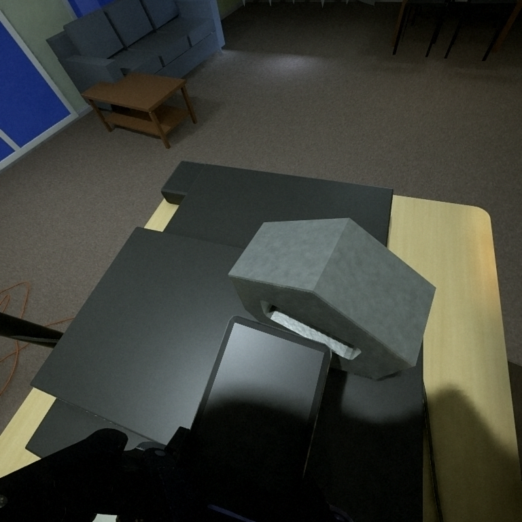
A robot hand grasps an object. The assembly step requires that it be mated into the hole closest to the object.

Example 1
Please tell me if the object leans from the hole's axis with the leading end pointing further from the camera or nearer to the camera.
nearer

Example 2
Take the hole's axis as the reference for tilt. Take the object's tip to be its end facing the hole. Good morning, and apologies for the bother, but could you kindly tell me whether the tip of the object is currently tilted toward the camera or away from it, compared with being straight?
Toward

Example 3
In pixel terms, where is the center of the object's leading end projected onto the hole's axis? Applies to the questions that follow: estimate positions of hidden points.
x=300, y=341

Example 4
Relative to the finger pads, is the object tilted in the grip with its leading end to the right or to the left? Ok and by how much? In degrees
0°

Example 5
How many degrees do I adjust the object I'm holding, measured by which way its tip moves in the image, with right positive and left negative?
11°

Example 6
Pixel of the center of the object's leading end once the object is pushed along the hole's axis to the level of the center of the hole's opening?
x=286, y=319

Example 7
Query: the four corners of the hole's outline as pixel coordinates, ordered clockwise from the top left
x=259, y=297, x=363, y=350, x=350, y=361, x=264, y=315

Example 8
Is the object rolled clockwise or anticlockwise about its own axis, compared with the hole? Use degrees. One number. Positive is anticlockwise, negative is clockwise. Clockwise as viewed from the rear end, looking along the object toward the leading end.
-6

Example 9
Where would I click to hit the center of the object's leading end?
x=280, y=329

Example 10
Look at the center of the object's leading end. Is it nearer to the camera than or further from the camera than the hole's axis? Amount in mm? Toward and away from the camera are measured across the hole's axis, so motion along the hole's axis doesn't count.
Can't tell exactly from this view: probably between 3.0 mm nearer and 8.0 mm further. A closer look or another angle would help.

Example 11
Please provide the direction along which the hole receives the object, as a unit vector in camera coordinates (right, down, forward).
[0.50, -0.77, 0.40]

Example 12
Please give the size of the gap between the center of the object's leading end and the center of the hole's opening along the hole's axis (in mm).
7.8 mm

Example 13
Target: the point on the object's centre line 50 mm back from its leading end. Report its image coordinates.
x=256, y=411

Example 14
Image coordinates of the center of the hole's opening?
x=306, y=330

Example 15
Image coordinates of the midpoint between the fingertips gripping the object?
x=239, y=461

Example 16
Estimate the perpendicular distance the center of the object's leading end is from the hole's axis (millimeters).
14.4 mm
